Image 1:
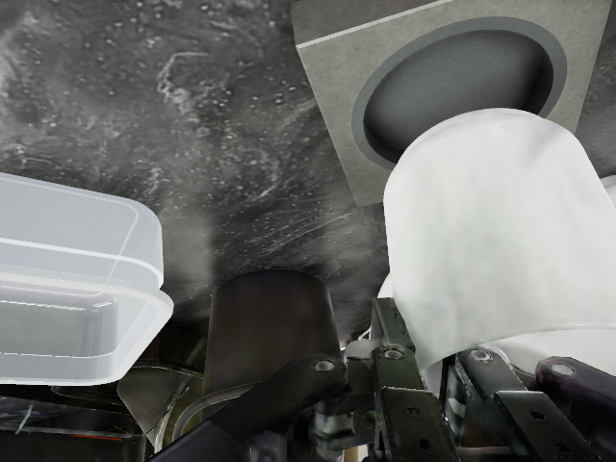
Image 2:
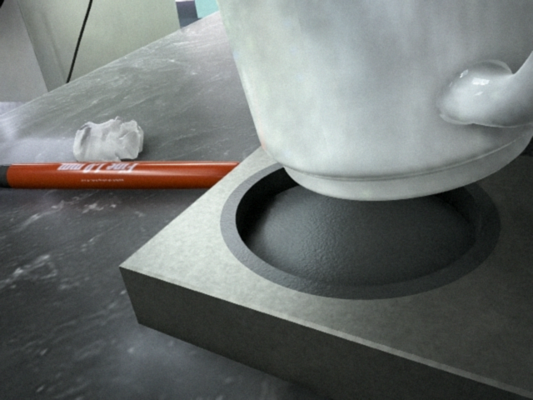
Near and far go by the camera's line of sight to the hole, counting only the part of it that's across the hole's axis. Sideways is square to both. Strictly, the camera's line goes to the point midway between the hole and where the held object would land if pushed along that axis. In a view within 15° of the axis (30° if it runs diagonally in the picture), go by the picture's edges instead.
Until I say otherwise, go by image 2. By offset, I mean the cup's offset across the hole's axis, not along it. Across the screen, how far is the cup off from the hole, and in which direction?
13 mm to the right
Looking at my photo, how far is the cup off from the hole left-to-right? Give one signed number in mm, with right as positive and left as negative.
+13 mm
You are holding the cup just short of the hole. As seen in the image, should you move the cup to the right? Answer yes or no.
No
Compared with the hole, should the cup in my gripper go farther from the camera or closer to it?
It should go farther from the camera.
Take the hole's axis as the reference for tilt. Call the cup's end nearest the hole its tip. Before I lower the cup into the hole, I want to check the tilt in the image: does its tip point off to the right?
Yes
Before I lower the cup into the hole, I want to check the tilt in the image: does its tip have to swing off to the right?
No
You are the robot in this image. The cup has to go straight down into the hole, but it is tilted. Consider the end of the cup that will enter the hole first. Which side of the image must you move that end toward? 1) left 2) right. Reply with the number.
1
